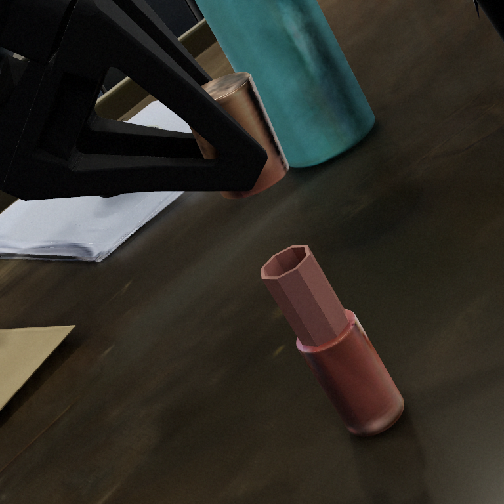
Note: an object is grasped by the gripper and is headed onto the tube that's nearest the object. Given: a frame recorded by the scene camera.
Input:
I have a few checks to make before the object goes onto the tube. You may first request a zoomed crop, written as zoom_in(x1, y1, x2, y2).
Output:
zoom_in(110, 10, 420, 320)
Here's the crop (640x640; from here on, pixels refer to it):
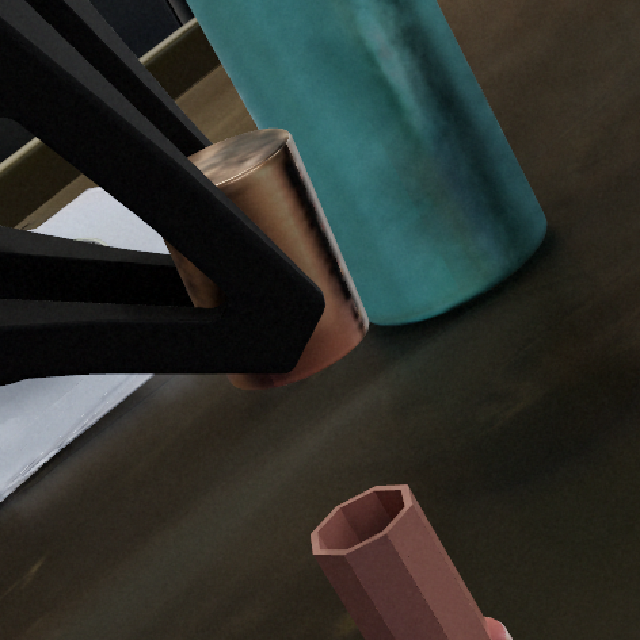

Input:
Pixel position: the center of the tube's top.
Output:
(360, 519)

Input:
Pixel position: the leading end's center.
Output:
(299, 351)

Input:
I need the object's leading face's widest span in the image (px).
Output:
152 px

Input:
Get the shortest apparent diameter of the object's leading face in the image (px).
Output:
54 px

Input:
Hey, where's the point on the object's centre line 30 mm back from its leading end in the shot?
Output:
(229, 194)

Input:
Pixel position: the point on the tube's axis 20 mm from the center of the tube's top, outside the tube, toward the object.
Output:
(305, 427)

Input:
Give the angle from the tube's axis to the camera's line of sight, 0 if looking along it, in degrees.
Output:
65.3 degrees

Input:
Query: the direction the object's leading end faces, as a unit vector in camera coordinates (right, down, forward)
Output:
[0.38, 0.82, 0.42]

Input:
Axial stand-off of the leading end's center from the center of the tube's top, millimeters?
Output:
30.2 mm

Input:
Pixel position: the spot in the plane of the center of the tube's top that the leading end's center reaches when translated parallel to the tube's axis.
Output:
(381, 491)

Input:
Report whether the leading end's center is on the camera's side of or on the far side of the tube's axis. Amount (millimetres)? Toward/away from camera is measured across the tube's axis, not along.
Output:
Far side, 5.8 mm

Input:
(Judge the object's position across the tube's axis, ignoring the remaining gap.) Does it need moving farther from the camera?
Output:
No.

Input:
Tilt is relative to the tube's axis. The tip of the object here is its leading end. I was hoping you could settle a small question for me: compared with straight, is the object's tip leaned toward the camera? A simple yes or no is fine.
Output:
No

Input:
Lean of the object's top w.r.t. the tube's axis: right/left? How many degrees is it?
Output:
Right, 6.0 degrees

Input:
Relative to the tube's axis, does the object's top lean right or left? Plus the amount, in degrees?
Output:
Right, 6.0 degrees

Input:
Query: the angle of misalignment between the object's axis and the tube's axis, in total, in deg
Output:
6.2 degrees
